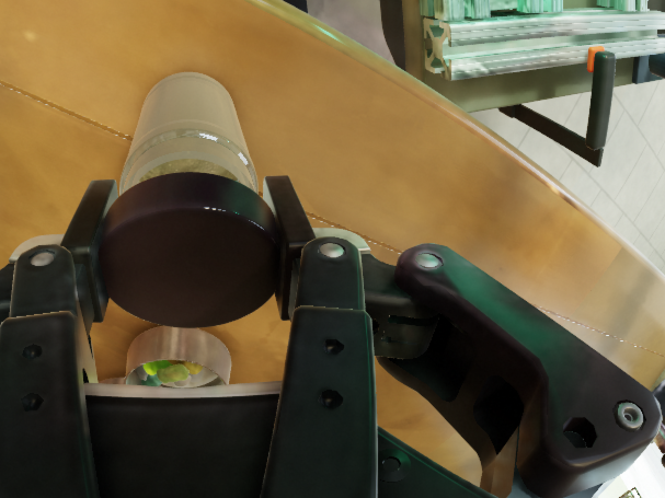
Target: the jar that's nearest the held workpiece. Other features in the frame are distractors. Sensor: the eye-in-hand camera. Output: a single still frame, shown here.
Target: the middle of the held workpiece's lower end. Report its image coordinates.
(190, 241)
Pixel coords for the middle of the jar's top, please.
(189, 215)
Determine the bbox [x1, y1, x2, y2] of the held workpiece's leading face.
[102, 171, 277, 294]
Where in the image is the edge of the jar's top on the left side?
(118, 215)
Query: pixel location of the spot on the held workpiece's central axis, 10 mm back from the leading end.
(189, 271)
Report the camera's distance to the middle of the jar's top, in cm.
12.4 cm
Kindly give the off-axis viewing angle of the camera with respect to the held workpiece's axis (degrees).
46
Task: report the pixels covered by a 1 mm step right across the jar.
3.7
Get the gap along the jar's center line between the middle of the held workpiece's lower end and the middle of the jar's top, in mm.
12.5
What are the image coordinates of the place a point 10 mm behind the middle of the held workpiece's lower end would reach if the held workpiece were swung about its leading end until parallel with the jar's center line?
(190, 265)
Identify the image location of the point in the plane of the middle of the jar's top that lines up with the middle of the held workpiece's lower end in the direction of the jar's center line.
(189, 215)
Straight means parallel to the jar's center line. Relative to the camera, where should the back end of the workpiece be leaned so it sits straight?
Toward the camera
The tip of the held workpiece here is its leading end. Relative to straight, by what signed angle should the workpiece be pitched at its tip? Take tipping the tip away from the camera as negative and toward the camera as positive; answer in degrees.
-11°
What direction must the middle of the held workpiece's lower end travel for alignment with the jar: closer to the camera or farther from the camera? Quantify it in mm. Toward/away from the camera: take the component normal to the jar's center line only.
0.0 mm
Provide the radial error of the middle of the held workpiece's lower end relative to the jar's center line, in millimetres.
0.2
